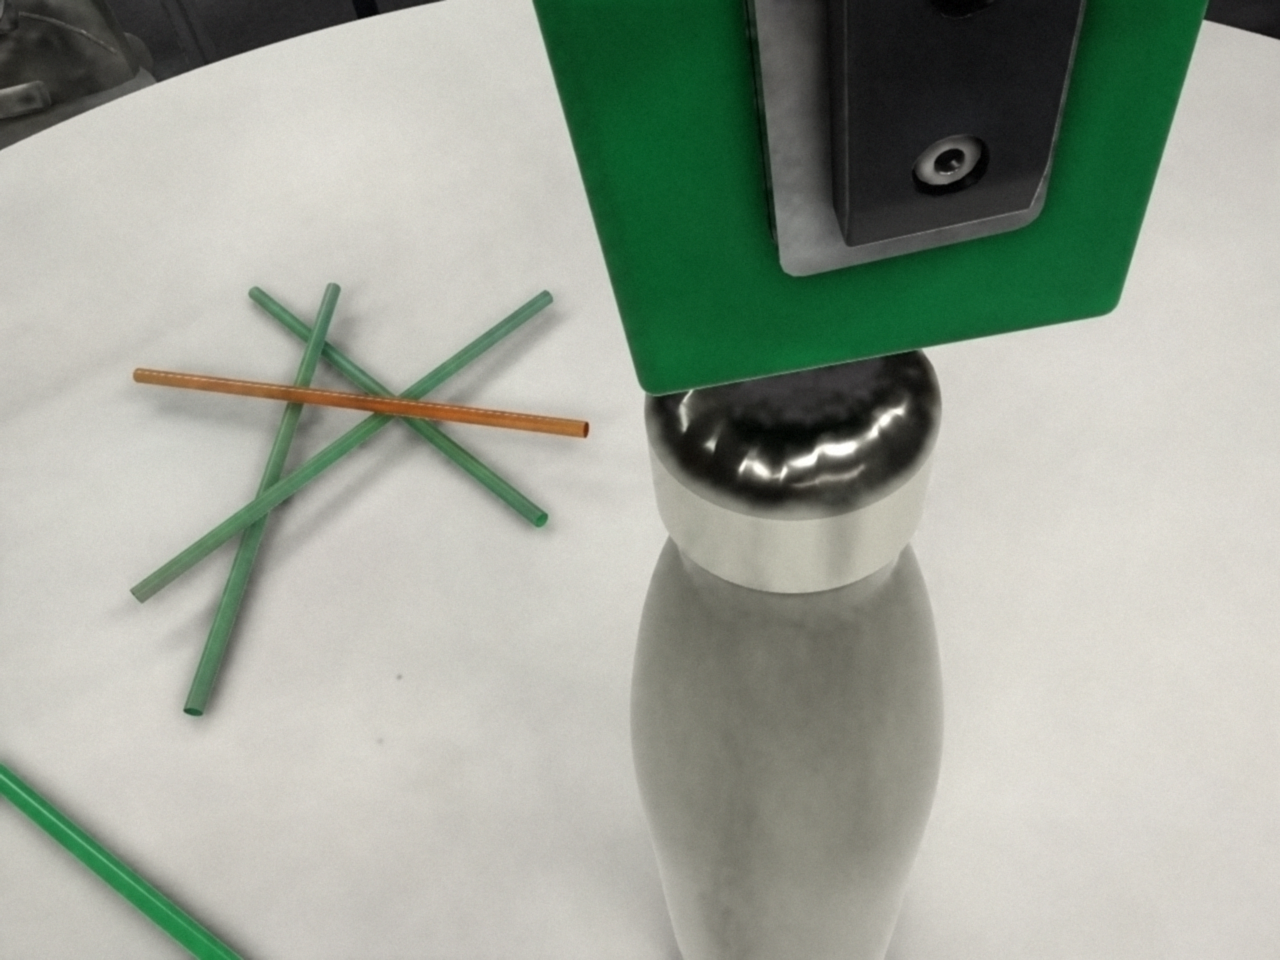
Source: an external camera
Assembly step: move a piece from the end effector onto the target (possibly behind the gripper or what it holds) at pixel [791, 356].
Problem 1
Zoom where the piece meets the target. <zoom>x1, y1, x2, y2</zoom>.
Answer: <zoom>600, 0, 1270, 670</zoom>
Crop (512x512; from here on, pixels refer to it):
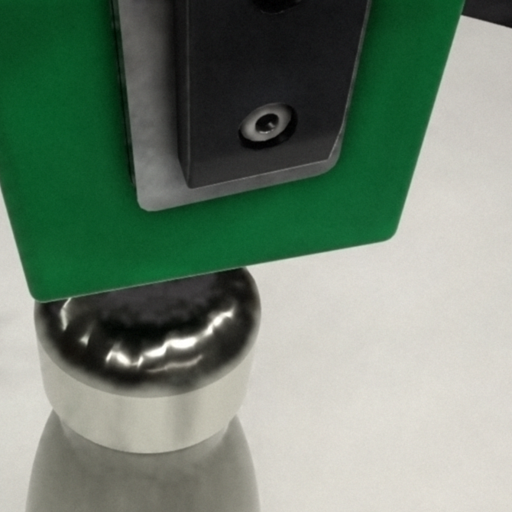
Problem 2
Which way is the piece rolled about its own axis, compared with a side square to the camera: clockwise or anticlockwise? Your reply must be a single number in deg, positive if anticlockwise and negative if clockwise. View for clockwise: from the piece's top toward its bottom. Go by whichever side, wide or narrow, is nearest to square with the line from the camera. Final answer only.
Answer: 10
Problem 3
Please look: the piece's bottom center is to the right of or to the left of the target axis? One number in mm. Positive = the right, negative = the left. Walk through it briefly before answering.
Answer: Bottom at (177, 160), target at (146, 272)
Gap along the axis ≈ 25.1 mm
Pushed straight on, it lands at (170, 278)
Its miss has a component of 24.0 px to the right
Scale that way ≈ 5.59 px/mm
Offset = 24.0 / 5.59 = 4.3 mm
So: 4.3
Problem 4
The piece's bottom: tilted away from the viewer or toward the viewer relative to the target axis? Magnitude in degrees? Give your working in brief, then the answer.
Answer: Bottom at (177, 160)
10 mm back along its center line: (175, 107)
If it were straight, that would be at (180, 103)
The difference has a component of 3.8 px toward the viewer
At about 3.84 px/mm, that's 3.8 / 3.84 = 1.0 mm
Its top leans asin(1.0 / 10) = 6° that way, so its bottom points away from the viewer
So: Away, 6°
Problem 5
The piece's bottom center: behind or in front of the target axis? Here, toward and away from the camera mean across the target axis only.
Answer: In front
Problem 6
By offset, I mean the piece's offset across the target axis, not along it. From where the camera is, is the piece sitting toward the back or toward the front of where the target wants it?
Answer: front
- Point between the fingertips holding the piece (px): (175, 62)
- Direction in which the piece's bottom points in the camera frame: [0.18, 0.56, 0.81]
